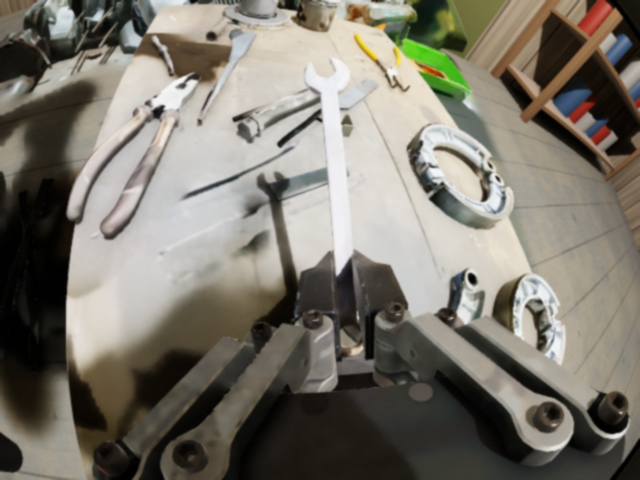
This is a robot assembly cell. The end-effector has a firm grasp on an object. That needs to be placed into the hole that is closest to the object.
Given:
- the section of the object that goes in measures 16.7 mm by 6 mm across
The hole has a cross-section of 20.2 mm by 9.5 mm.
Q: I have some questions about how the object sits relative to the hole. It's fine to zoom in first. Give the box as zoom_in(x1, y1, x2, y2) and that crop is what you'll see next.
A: zoom_in(260, 230, 420, 390)
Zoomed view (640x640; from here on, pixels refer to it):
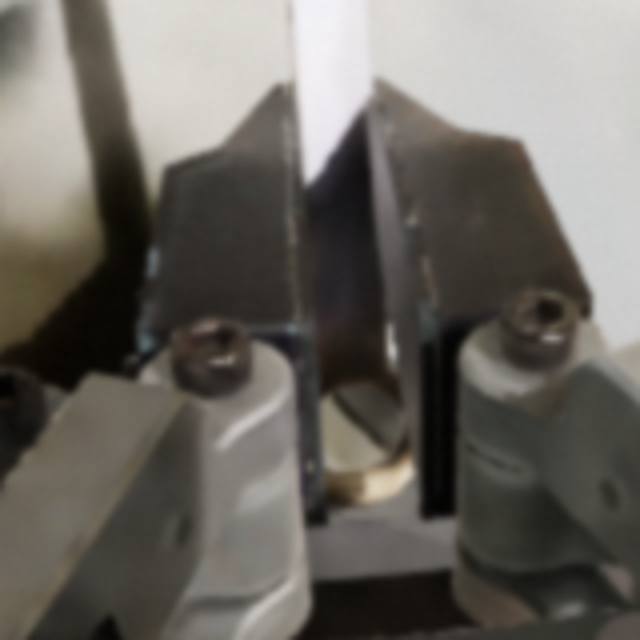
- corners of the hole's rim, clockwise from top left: (264, 501), (439, 485), (450, 511), (262, 528)
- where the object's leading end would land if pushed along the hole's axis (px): (355, 501)
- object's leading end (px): (355, 499)
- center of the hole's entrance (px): (354, 507)
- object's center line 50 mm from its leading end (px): (329, 56)
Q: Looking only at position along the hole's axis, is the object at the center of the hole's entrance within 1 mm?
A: yes
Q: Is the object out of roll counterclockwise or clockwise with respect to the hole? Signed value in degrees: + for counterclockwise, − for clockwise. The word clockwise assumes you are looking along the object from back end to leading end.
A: +3
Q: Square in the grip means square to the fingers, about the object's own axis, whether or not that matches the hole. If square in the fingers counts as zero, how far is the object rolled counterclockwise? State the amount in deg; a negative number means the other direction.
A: +4
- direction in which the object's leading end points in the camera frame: [0.06, 1.00, -0.07]
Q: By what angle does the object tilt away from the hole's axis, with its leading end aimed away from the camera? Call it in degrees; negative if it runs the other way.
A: +1
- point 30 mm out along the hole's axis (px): (335, 243)
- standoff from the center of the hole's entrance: 0.3 mm
